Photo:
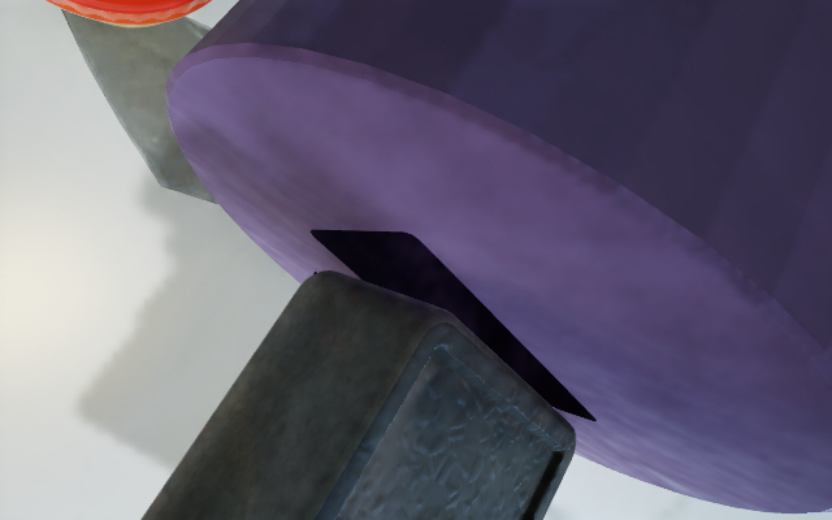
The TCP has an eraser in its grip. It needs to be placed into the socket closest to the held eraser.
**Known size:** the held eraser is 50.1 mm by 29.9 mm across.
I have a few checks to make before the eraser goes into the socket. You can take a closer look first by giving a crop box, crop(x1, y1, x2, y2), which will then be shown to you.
crop(190, 50, 660, 520)
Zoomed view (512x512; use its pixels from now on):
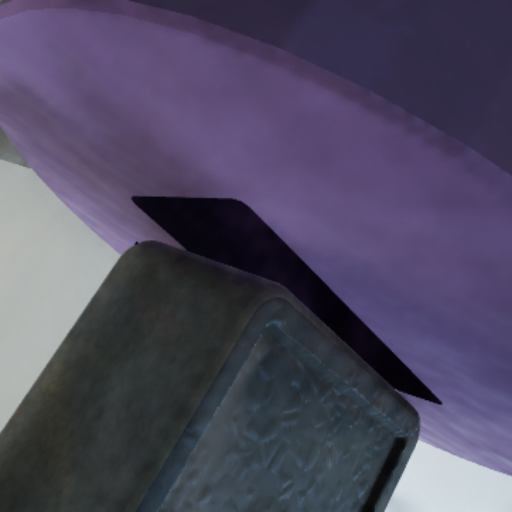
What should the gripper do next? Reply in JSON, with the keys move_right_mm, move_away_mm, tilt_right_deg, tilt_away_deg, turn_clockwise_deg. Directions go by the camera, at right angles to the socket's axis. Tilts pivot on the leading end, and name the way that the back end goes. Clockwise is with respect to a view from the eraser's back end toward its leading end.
{"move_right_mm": -2.7, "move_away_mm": -2.5, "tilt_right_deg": -1, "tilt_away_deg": -4, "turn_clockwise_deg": -8}
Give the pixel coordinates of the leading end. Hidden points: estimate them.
(291, 327)
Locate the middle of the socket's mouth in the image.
(286, 301)
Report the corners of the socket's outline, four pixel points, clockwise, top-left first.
(125, 195), (242, 198), (447, 407), (312, 360)
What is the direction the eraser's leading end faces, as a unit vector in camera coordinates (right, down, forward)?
[0.51, -0.82, 0.26]
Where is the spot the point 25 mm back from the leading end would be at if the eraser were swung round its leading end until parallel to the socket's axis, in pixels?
(205, 473)
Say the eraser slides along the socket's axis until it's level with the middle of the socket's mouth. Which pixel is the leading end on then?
(299, 314)
